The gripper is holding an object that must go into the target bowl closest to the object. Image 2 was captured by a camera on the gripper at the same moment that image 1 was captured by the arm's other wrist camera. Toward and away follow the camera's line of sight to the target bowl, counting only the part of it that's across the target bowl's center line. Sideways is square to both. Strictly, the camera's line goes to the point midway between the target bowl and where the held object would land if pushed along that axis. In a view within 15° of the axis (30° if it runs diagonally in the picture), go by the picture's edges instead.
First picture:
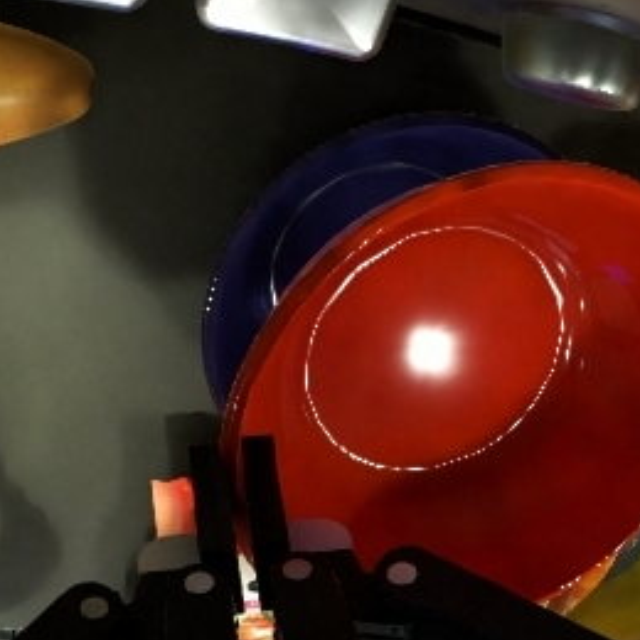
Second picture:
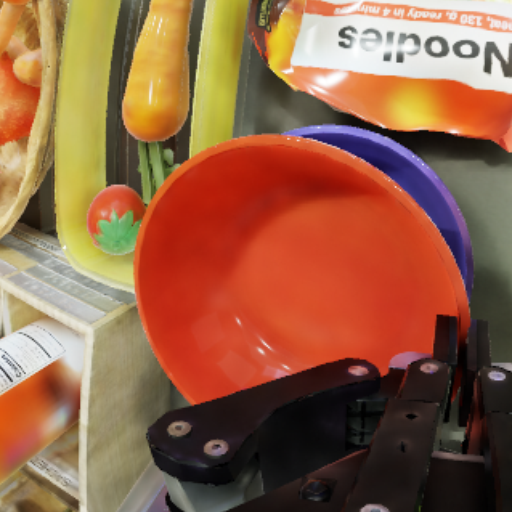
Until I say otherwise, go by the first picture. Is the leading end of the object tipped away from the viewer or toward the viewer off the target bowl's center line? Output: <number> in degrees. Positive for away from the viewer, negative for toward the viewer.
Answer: 2
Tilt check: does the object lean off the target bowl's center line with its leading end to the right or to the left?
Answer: Left
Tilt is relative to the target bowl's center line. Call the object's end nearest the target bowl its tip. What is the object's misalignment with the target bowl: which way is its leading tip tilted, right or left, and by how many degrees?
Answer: Left, 2 degrees
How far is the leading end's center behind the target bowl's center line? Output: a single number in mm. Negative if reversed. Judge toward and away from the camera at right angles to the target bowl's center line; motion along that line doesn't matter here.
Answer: -1
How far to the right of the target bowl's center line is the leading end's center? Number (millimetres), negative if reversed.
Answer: 0
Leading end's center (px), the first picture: (441, 356)
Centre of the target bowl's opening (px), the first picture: (425, 332)
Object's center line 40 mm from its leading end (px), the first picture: (497, 428)
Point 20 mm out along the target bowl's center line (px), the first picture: (447, 365)
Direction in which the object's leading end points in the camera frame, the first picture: [-0.25, -0.33, 0.91]
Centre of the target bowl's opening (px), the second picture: (328, 270)
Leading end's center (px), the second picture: (319, 281)
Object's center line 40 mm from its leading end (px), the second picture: (285, 318)
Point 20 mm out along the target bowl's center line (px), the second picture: (315, 283)
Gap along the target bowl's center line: 15 mm
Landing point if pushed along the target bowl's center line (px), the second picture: (329, 270)
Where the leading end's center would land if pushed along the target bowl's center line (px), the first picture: (424, 331)
